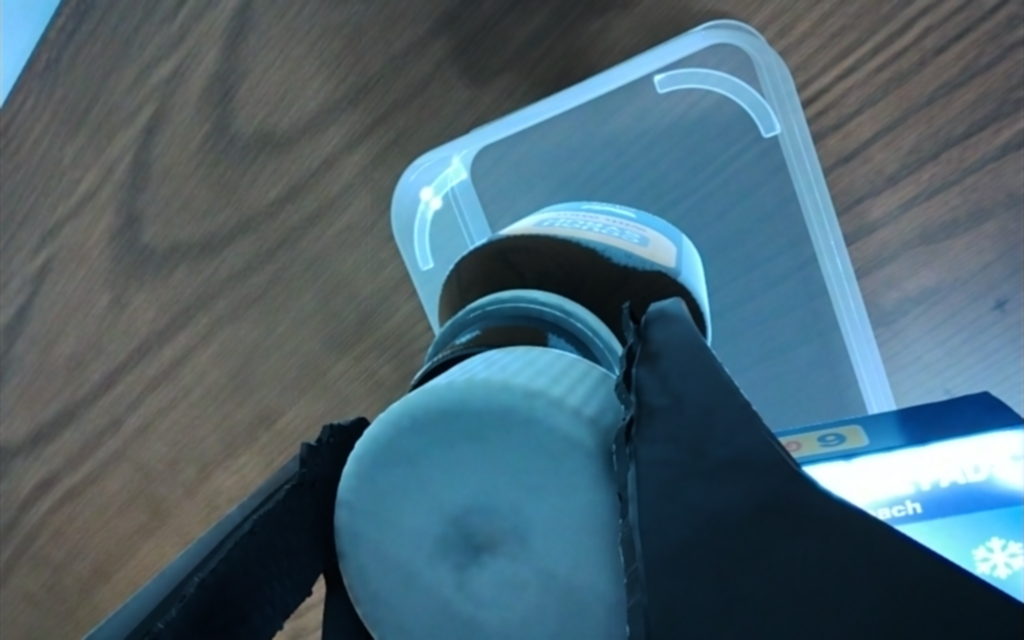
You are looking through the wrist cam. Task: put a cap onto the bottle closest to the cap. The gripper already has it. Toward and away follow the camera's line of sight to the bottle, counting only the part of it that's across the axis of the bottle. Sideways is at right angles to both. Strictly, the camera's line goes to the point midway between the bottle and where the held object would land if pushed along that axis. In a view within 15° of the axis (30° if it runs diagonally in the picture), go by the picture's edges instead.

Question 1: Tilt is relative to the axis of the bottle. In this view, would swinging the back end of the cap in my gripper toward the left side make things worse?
Yes

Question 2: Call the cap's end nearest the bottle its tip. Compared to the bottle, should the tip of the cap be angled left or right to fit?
Left.

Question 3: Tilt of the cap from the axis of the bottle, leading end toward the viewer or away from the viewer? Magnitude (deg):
6 degrees away

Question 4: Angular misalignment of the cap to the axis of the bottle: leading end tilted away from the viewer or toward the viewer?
Away
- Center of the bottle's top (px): [493, 449]
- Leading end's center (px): [532, 488]
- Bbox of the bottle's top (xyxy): [395, 347, 600, 542]
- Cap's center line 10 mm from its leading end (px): [504, 529]
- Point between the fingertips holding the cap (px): [516, 405]
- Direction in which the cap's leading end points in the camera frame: [0.29, -0.13, 0.95]
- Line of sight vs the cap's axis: 27 degrees
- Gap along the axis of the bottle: 6.9 mm
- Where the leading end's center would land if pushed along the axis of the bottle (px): [546, 457]
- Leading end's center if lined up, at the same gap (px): [475, 478]
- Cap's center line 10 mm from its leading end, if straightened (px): [508, 544]
